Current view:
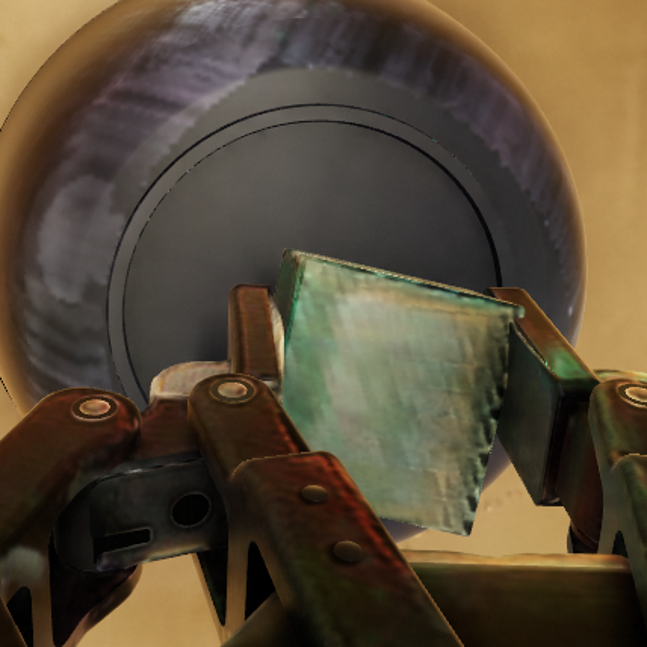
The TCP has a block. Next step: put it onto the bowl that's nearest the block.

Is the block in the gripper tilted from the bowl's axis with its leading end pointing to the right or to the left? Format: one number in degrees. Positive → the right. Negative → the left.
3
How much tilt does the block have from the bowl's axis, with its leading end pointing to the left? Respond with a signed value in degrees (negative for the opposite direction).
-3
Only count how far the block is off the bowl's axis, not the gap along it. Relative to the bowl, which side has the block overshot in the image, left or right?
Right
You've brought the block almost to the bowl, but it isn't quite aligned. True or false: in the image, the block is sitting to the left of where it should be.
False
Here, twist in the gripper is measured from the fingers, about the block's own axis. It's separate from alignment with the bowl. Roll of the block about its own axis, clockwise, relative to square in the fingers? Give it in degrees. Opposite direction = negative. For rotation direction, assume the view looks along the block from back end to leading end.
11
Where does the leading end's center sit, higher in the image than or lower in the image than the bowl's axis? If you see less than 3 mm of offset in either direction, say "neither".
Lower
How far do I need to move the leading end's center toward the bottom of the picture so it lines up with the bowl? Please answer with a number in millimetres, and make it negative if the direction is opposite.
-5.0
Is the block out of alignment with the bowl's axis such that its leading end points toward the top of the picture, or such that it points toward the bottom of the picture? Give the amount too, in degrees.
Down, 5°
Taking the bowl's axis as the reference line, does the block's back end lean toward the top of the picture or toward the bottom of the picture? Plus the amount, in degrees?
Up, 5°
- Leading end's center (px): [354, 366]
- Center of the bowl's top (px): [307, 310]
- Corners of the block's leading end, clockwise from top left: [283, 246], [473, 288], [425, 486], [238, 444]
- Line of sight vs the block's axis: 15°
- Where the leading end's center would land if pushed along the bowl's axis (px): [328, 332]
